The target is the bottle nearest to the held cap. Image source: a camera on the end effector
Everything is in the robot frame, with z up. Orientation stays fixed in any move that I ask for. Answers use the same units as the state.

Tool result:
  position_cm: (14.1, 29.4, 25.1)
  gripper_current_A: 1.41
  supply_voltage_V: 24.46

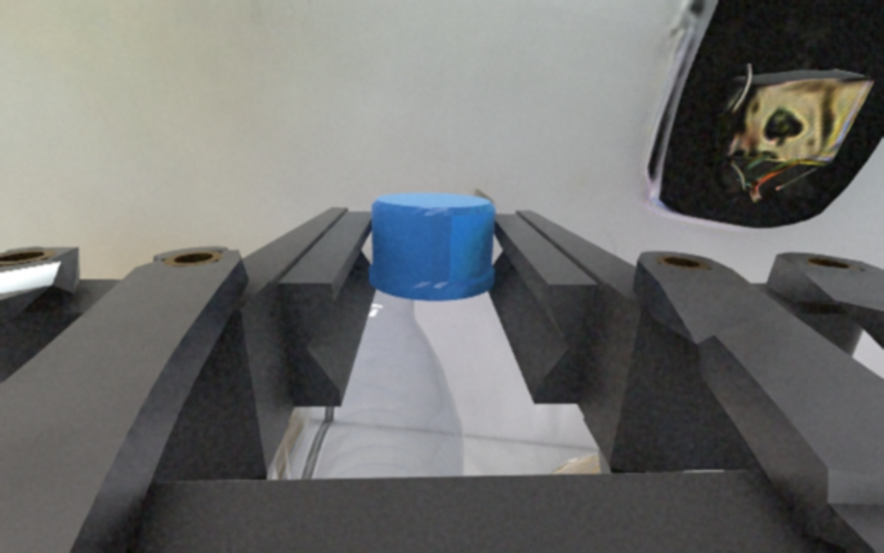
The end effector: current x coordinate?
14.1
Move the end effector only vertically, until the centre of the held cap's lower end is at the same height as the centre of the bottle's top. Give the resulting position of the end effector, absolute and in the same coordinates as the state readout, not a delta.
(14.1, 29.4, 24.2)
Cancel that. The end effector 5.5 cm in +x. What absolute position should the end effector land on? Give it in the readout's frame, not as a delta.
(19.6, 29.4, 25.1)
